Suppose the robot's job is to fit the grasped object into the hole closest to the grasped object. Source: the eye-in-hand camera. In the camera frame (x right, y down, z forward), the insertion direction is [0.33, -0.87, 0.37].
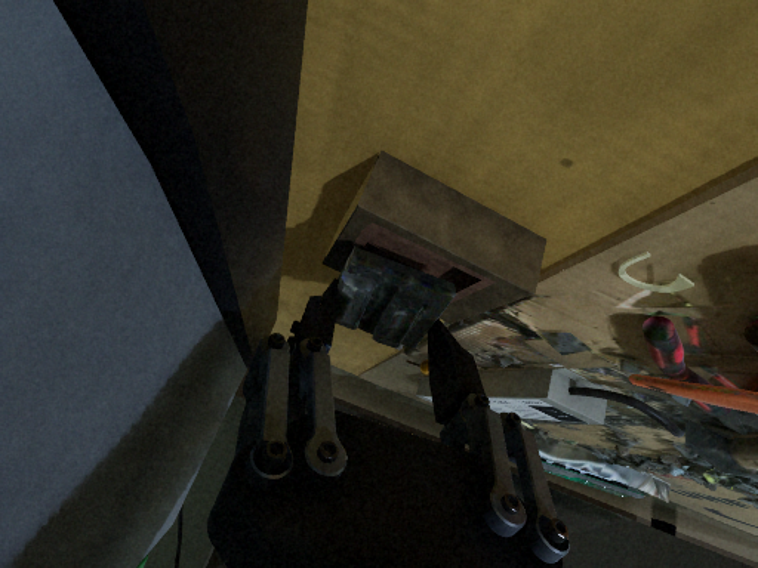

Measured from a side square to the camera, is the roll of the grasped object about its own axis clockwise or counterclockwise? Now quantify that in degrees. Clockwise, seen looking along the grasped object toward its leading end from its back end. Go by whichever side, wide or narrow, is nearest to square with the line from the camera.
Clockwise, 22 deg

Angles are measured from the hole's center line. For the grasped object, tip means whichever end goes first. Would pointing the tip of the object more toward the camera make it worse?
No

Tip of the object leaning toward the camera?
No

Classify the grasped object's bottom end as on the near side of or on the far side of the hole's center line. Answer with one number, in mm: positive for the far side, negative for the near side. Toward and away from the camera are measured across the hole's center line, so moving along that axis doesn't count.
8

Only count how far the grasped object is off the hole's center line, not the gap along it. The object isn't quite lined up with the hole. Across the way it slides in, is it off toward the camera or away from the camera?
away

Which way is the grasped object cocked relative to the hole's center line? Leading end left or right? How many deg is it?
Left, 11 deg

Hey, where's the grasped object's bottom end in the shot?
[386, 293]

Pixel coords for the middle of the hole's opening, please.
[412, 269]

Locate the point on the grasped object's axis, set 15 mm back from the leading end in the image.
[385, 313]

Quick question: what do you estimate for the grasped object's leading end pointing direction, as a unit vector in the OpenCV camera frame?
[0.05, -0.63, 0.78]

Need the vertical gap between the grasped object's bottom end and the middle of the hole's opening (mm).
14 mm

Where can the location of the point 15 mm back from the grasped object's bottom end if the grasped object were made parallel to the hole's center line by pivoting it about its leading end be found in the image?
[377, 319]

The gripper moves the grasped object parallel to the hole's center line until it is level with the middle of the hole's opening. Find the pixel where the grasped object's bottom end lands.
[395, 270]

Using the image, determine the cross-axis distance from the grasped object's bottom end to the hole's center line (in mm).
11 mm
